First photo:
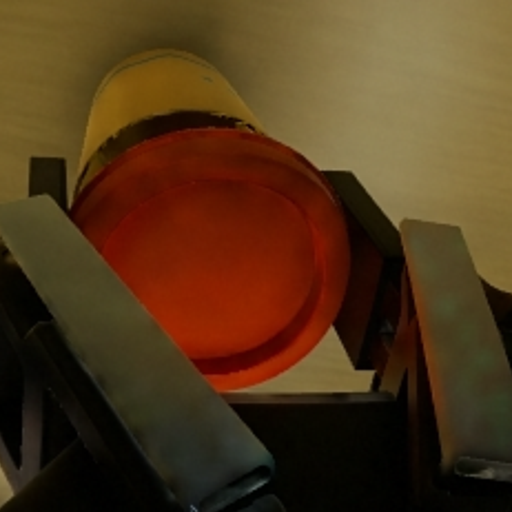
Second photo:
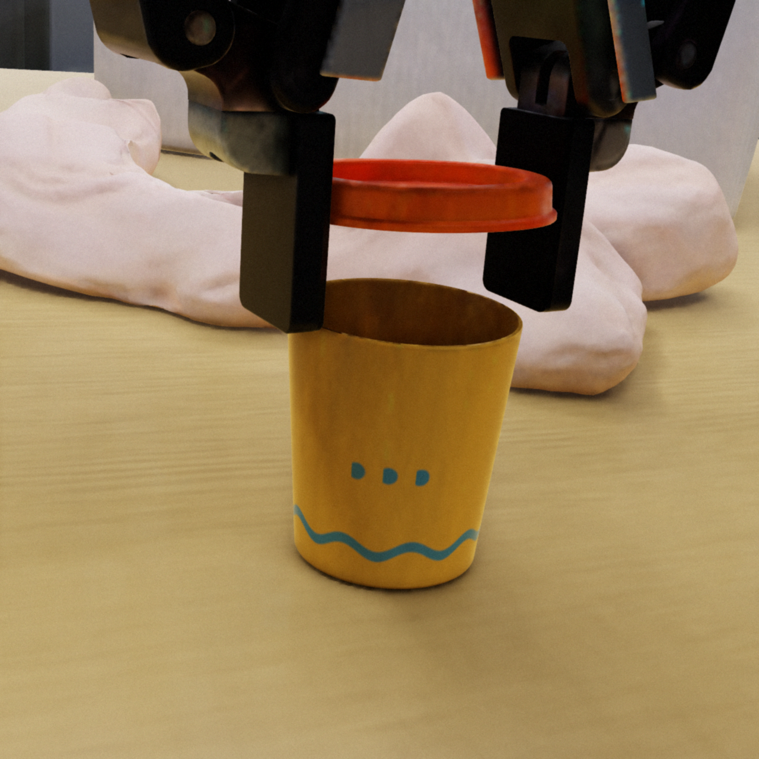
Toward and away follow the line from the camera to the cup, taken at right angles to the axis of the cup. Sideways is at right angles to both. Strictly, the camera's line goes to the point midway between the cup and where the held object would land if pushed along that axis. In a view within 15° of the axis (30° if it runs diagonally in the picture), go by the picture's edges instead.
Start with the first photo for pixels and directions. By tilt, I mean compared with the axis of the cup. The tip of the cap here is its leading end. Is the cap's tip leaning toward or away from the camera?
It's leaning toward the camera.
